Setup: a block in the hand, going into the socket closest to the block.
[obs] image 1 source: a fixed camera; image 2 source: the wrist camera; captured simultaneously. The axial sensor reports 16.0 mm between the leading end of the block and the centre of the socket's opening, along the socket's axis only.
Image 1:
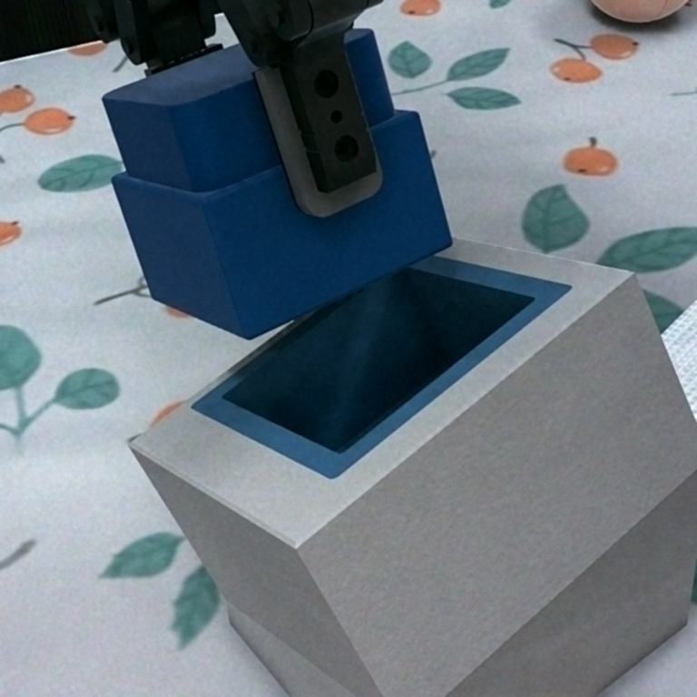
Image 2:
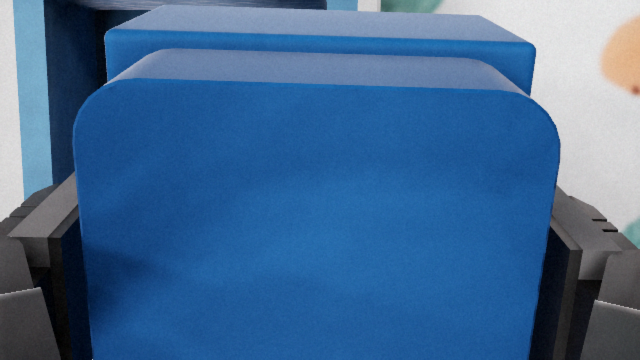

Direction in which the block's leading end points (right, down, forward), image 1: [0.27, 0.90, 0.35]
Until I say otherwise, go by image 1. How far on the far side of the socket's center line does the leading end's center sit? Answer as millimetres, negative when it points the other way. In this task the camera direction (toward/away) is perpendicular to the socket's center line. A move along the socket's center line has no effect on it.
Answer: 29
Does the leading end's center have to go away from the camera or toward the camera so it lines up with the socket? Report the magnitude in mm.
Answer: Toward, 29 mm
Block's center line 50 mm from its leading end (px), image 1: (243, 97)
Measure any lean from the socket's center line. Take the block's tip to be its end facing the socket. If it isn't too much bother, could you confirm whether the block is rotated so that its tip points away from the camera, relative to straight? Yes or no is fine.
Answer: No
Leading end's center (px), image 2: (317, 162)
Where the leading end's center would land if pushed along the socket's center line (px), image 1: (323, 322)
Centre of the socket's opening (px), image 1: (371, 350)
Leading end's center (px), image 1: (298, 274)
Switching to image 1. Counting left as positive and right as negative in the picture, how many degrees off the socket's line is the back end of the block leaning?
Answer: -11°
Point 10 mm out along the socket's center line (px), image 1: (355, 318)
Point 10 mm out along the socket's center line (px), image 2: (179, 141)
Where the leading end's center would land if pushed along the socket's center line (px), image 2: (317, 154)
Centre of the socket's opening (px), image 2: (187, 137)
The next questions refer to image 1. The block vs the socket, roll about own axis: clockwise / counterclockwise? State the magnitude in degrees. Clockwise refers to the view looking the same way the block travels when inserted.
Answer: Clockwise, 1°
